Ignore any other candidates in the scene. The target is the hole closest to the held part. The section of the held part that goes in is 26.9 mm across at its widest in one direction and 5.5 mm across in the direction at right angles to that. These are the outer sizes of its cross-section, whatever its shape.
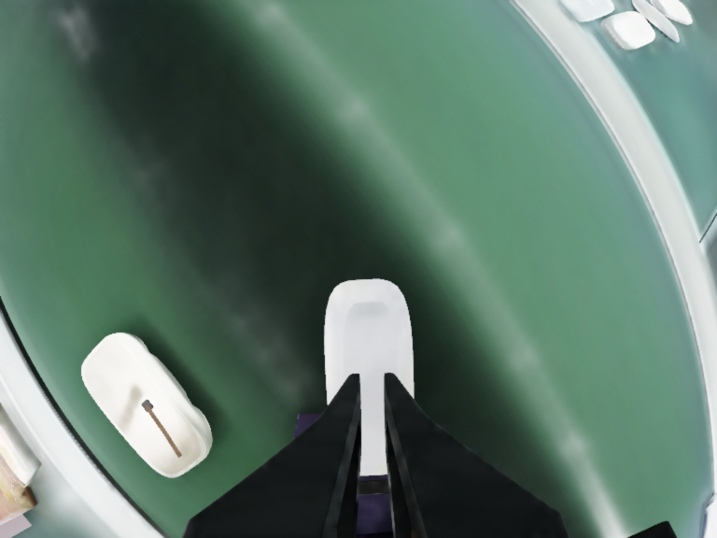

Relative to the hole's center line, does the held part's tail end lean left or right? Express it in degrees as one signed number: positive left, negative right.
1
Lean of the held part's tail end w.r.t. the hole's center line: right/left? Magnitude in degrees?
1° left
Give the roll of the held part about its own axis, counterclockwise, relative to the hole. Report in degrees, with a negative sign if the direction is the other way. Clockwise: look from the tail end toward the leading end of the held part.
-5
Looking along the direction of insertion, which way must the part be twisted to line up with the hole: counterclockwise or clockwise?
counterclockwise
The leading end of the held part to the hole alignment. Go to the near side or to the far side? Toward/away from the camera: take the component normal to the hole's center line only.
near side
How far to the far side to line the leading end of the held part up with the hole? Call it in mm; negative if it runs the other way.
-3.0
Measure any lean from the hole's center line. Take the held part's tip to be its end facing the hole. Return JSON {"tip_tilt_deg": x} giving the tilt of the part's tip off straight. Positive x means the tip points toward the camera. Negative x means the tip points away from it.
{"tip_tilt_deg": 4}
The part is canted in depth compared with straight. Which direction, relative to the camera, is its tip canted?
Toward the camera
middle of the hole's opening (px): (374, 487)
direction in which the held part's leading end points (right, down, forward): [0.03, 1.00, -0.05]
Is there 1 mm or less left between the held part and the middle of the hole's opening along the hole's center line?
no
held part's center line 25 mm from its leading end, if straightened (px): (371, 413)
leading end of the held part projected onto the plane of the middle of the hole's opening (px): (372, 482)
